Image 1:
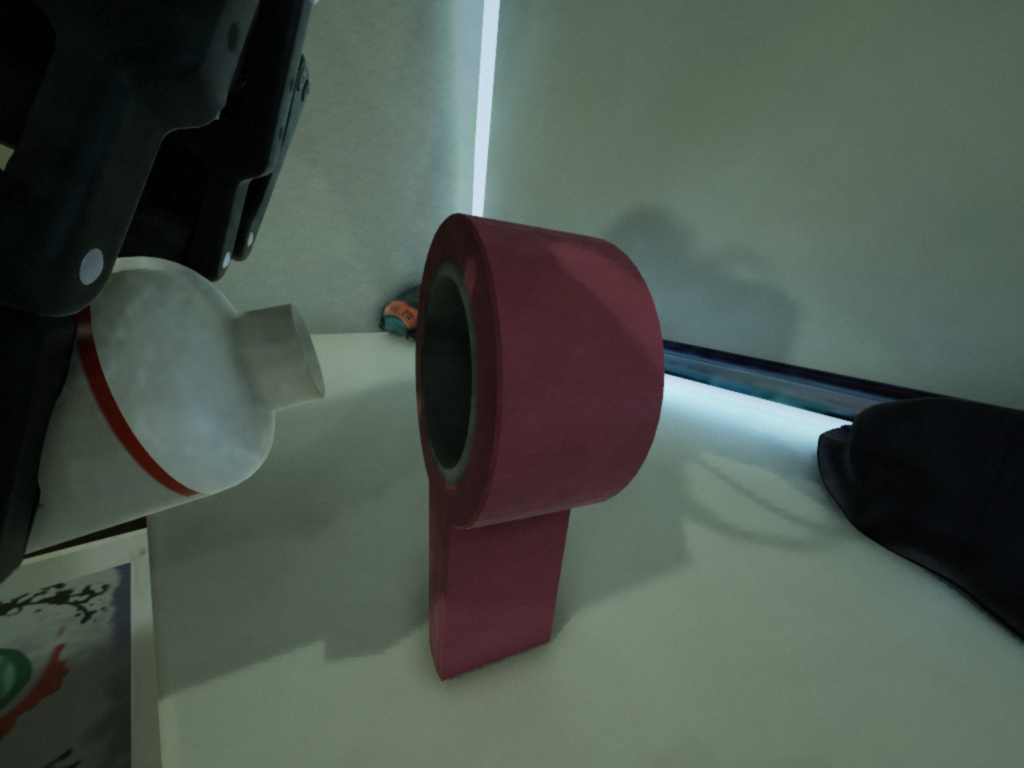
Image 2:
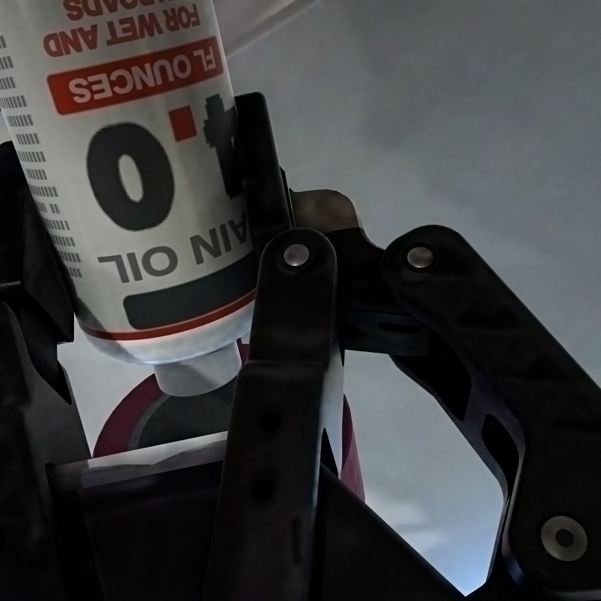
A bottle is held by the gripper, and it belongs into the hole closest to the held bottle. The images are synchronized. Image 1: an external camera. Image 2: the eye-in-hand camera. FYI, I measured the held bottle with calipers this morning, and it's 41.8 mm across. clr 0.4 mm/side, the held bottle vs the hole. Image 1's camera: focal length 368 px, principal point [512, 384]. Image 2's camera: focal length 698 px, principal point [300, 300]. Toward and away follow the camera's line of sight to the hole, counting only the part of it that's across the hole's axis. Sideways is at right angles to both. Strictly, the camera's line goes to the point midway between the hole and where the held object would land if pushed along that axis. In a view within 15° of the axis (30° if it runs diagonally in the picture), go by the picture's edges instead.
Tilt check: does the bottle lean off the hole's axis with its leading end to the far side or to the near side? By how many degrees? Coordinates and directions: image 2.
15 deg to the near side
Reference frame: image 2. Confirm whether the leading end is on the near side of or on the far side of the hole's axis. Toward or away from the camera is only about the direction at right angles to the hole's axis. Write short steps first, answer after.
Image 2: leading end at [200, 373], hole at [219, 434]
Image 1: leading end at [309, 351], hole at [441, 373]
Let g be the gap along the axis, d the offset away from image 2's camera, and s the offset to the right in image 2
s ≈ 0.6 mm
In image 2 it looks 14.1 mm out along the axis: 0.67 g + 0.74 d = 14.1
In image 1 it looks 25.4 mm out along the axis: 0.97 g + 0.01 d + 0.24 s = 25.4
Solving: g = 26.1 mm, d = -4.6 mm
Final answer: Near side
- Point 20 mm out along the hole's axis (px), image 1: [344, 374]
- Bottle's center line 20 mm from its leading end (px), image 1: [188, 379]
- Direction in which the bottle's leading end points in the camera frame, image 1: [0.90, -0.28, 0.33]
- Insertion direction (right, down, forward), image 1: [0.91, -0.02, 0.42]
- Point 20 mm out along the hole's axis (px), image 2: [199, 379]
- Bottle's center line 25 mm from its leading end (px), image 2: [170, 271]
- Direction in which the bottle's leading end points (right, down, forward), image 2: [0.19, 0.89, 0.40]
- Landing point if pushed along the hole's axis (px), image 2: [226, 446]
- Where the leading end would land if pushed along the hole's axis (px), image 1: [440, 353]
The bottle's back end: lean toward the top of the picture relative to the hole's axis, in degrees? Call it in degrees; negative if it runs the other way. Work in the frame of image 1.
-15
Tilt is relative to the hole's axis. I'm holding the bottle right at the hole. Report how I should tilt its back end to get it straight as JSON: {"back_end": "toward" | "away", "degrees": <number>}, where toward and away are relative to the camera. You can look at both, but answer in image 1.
{"back_end": "toward", "degrees": 4}
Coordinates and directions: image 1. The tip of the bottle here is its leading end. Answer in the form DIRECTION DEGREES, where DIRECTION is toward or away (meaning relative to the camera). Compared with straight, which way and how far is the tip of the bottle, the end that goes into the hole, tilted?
toward 4
